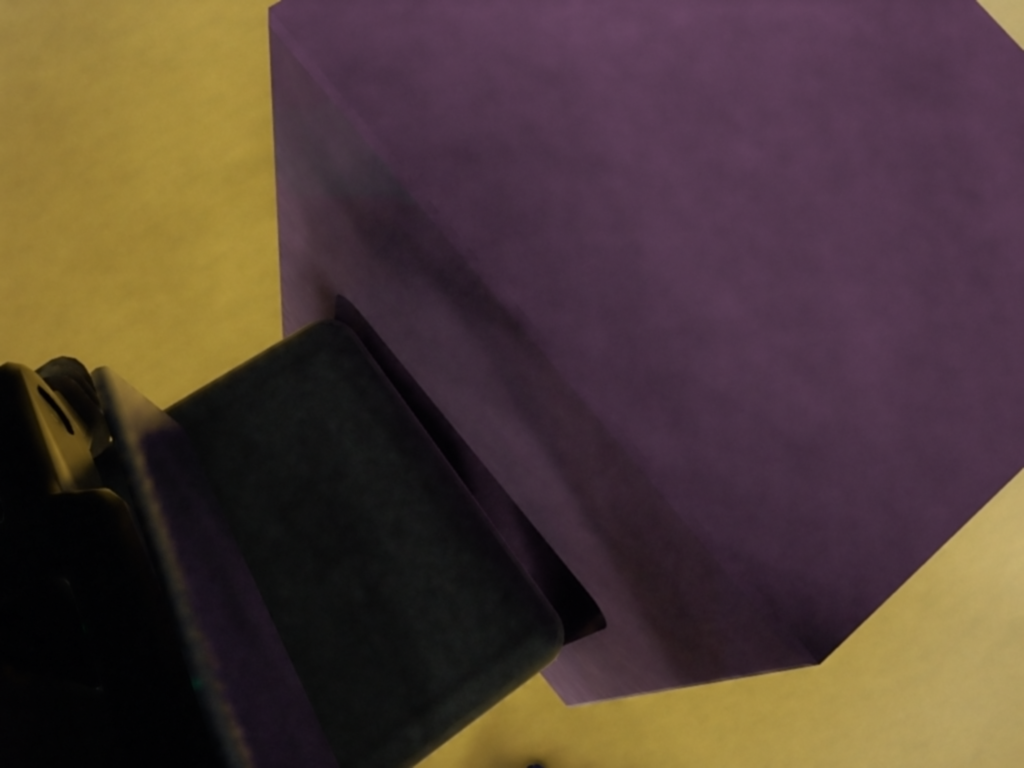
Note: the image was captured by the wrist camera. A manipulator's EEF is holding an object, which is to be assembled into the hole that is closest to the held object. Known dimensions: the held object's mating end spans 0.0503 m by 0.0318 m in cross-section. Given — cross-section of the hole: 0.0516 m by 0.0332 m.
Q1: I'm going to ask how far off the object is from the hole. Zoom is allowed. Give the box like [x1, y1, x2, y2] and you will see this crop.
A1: [150, 198, 720, 768]
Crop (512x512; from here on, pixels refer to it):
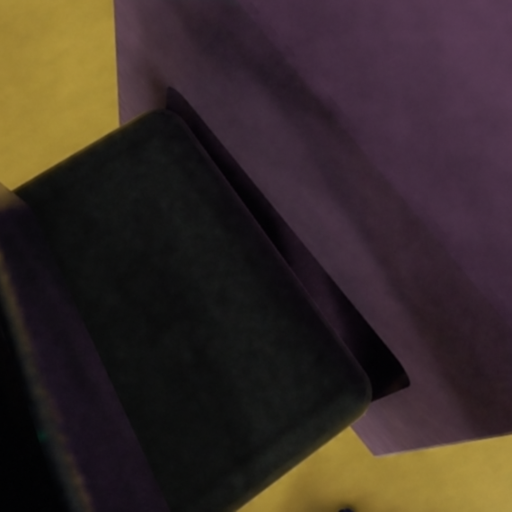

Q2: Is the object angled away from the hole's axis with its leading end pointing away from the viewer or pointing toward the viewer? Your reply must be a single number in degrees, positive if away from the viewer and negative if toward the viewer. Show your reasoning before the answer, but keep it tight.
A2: If it were straight, the object would be seen about 77° from end-on
It's seen about 79° from end-on
Its back end leans 79 - 77 = 2° away from the viewer, so its leading end points toward the viewer
Answer: -2

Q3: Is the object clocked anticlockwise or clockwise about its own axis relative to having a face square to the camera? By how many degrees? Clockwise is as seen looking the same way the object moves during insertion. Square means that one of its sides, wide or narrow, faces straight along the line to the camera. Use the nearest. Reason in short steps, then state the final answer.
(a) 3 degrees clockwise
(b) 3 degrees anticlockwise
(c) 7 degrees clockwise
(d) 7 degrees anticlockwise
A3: Across its leading end, its midline runs from [174, 133] to [363, 401]
Square to the camera, that would run from [175, 127] to [359, 402]
So it's rolled about 7° anticlockwise
Answer: d

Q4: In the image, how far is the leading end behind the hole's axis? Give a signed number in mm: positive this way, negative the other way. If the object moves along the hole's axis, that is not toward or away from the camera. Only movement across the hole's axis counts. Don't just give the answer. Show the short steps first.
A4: Leading end at [266, 263], hole at [274, 254]
Gap along the axis ≈ 1.7 mm
Pushed straight in, it lands at [275, 256]
Its miss has a component of 0.3 px away from the viewer
Scale that way ≈ 1.59 px/mm
Offset = 0.3 / 1.59 = 0.2 mm
Answer: 0.2

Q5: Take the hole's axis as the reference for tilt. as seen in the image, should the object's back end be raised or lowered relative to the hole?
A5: it should be lowered.

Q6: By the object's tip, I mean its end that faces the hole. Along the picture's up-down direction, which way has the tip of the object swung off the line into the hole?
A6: Downward

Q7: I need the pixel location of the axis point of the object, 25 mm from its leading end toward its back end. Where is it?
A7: [118, 364]

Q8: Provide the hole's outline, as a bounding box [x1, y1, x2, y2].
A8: [162, 77, 417, 405]

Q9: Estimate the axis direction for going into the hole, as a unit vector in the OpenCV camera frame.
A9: [0.76, -0.57, 0.32]

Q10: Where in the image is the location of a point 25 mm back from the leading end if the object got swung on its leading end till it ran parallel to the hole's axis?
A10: [125, 374]
